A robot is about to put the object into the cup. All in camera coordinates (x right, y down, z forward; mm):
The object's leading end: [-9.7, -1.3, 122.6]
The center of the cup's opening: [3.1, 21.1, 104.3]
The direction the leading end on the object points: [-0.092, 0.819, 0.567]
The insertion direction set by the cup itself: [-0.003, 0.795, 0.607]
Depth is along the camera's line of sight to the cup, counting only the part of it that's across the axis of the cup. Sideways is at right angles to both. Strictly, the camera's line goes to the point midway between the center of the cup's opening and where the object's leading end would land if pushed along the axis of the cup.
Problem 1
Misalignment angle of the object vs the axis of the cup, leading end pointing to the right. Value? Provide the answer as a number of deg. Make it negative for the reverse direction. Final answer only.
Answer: -5
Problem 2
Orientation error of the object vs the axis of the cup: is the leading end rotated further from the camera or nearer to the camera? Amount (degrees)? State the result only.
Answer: Nearer, 2°
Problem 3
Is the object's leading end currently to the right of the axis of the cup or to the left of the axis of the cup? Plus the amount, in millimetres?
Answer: Left, 11.8 mm
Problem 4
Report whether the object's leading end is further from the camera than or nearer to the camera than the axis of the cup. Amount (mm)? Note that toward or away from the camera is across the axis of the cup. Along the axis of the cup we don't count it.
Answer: Further, 28.6 mm
